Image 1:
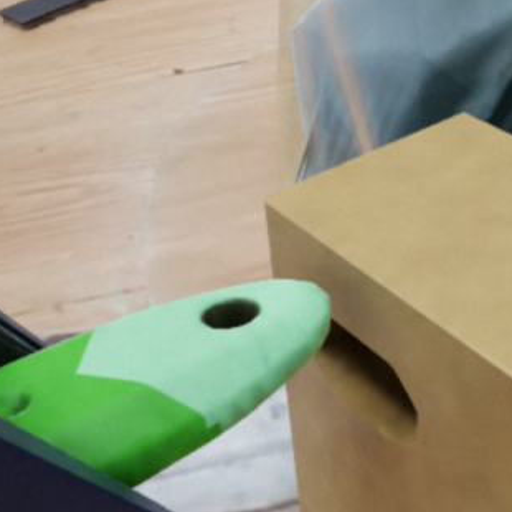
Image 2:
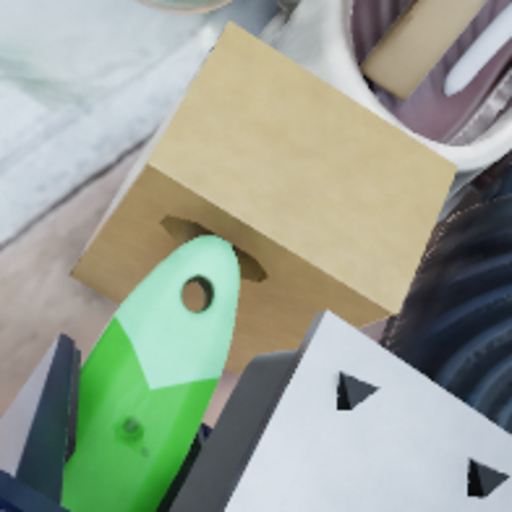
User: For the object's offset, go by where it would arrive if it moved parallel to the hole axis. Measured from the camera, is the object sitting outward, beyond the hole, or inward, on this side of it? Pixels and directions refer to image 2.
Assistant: Inward
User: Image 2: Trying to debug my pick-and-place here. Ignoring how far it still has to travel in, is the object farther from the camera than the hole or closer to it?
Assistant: Closer
